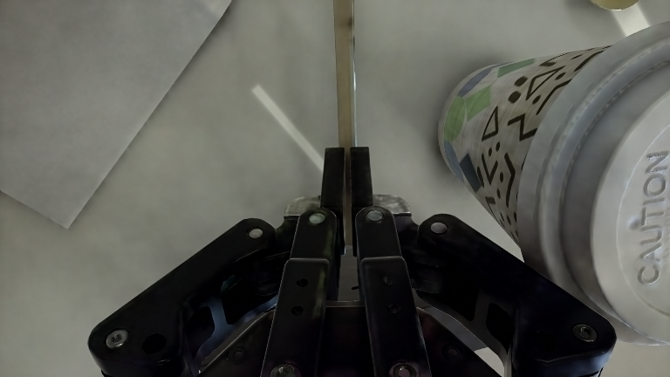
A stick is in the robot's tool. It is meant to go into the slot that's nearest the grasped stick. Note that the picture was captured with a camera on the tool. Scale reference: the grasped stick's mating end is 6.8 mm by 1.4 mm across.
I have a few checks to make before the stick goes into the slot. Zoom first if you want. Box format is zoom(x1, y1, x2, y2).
zoom(280, 180, 430, 330)
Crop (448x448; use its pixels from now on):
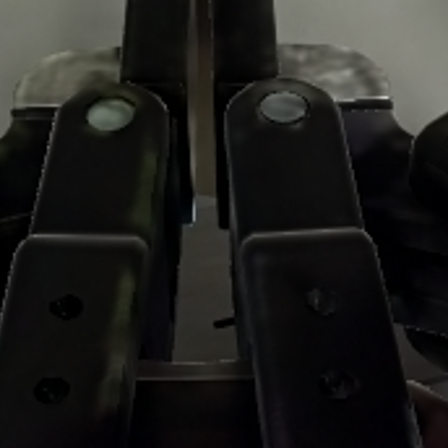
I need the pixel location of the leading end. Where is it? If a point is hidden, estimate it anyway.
(211, 195)
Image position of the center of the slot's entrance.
(240, 319)
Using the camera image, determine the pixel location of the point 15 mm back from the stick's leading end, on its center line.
(208, 94)
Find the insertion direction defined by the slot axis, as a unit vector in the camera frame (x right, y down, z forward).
[0.19, 0.94, 0.29]
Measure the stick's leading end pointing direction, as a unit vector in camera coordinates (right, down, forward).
[0.04, 0.92, 0.39]
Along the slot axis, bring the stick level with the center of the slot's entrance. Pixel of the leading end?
(234, 313)
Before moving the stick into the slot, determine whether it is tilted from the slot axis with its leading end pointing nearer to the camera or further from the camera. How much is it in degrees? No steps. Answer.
6° further
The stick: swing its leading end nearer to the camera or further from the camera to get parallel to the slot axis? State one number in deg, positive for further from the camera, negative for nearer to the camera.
-6
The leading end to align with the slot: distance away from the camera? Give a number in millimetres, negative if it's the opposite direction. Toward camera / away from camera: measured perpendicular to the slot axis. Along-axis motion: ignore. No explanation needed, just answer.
-2.0
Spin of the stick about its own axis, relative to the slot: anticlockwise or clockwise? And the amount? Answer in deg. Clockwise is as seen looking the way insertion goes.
32° clockwise
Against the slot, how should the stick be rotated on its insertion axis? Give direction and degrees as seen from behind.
Anticlockwise 32°
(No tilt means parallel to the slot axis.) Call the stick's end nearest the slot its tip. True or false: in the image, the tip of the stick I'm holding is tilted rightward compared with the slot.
False
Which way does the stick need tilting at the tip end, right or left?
Right
